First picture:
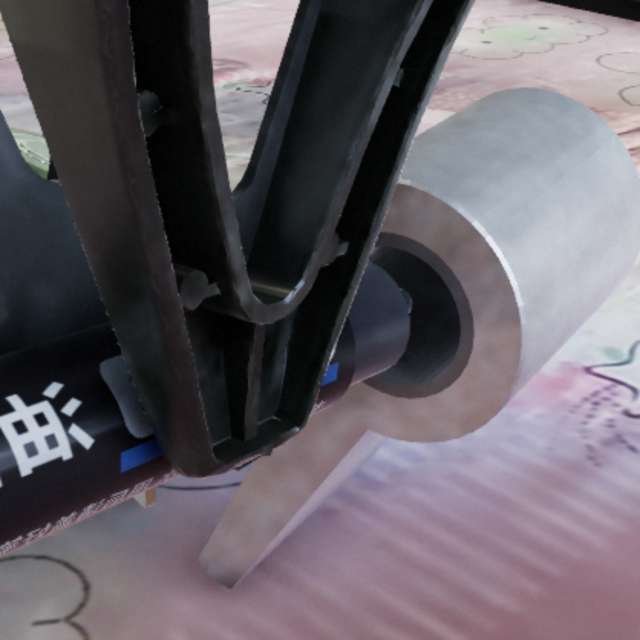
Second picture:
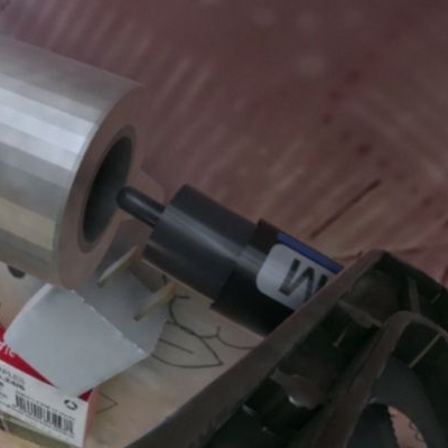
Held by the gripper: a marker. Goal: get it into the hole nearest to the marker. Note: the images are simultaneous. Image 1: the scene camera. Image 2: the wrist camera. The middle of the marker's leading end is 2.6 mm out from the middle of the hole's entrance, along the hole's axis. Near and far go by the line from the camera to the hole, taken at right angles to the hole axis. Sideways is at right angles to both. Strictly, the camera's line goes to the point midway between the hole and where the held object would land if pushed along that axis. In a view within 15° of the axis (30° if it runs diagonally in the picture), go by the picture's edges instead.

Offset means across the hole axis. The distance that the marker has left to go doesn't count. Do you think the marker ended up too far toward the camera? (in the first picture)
Yes

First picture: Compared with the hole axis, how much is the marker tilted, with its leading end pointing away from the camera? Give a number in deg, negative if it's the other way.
-1

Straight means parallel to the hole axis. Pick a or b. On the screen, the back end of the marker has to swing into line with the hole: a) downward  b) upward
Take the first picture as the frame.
a

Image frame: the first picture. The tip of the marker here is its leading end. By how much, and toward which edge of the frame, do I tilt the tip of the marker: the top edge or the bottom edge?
10° toward the top edge
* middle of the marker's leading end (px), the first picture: (405, 300)
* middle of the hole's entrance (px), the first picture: (394, 317)
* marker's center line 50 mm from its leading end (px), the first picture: (40, 440)
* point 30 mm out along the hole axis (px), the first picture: (245, 435)
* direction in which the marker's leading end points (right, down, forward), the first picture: [0.54, -0.35, 0.76]
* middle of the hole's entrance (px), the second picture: (108, 189)
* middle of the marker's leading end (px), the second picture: (117, 192)
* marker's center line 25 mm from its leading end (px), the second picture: (280, 288)
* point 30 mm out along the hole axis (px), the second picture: (305, 263)
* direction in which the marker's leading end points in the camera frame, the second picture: [-0.85, -0.51, -0.13]
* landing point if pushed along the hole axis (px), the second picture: (100, 185)
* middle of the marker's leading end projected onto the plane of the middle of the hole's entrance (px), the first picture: (415, 291)

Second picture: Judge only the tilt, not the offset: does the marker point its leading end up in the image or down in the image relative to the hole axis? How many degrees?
up, 10 degrees
